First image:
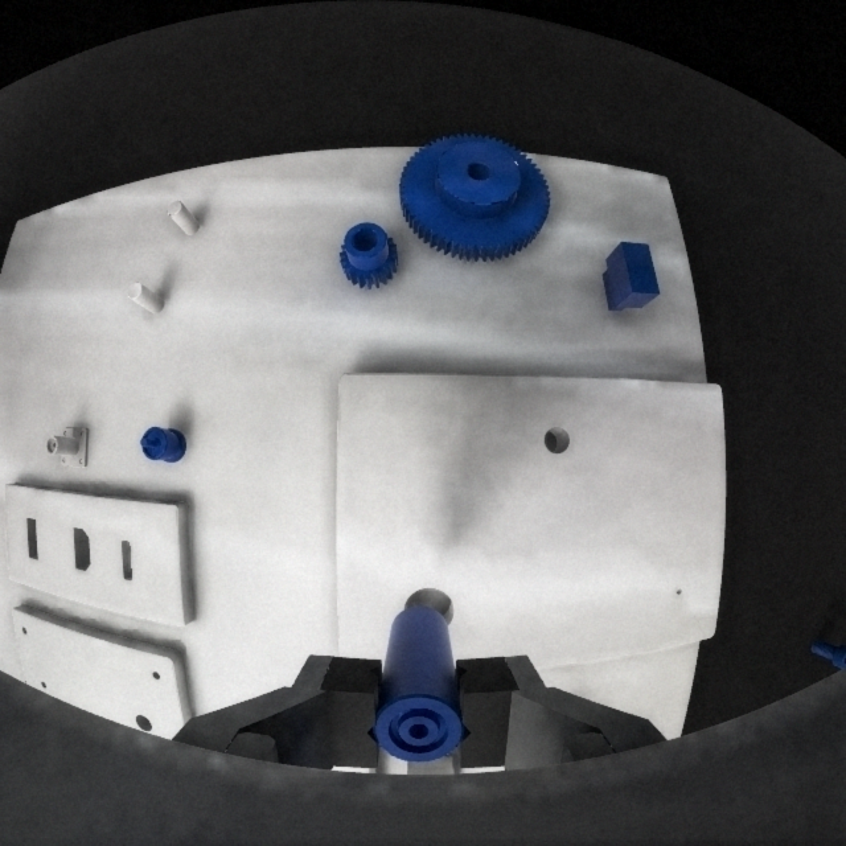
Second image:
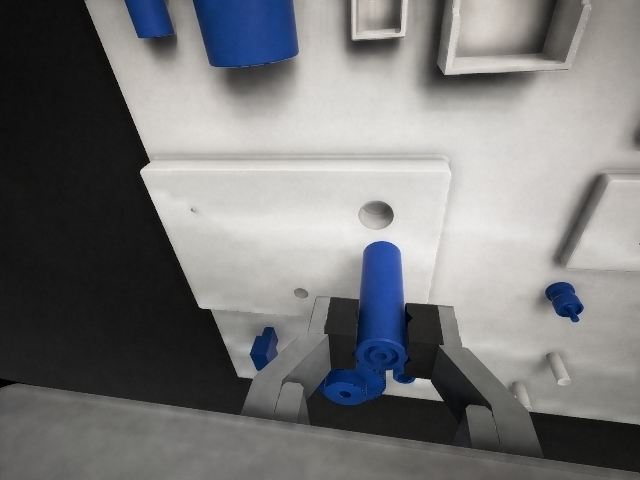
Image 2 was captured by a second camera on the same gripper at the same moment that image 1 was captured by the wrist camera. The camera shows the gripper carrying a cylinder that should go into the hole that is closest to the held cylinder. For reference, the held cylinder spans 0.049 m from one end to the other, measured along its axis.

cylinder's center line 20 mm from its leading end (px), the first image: (419, 662)
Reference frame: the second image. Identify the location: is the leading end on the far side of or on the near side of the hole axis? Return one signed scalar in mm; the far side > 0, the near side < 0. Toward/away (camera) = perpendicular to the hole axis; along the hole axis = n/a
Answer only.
3
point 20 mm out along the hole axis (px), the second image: (374, 241)
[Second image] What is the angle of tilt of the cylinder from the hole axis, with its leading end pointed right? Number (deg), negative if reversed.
-0.3
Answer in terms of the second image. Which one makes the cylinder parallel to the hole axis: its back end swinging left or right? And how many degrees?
0.3 degrees left
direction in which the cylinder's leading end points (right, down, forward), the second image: [0.16, -0.59, 0.79]
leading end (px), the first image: (419, 631)
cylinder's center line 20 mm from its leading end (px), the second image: (381, 288)
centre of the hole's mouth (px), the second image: (375, 216)
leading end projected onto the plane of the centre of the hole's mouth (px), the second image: (382, 220)
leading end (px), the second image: (381, 255)
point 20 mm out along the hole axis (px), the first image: (430, 632)
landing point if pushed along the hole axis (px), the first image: (419, 604)
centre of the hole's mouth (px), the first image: (429, 611)
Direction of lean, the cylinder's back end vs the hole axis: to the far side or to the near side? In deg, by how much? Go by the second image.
1.3 degrees to the near side
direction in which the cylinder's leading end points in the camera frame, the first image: [0.00, 0.09, 1.00]
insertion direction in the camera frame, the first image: [-0.01, 0.11, 0.99]
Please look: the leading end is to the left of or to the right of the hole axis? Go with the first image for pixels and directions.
left
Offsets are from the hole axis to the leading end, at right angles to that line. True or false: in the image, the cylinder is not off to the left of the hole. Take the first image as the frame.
False
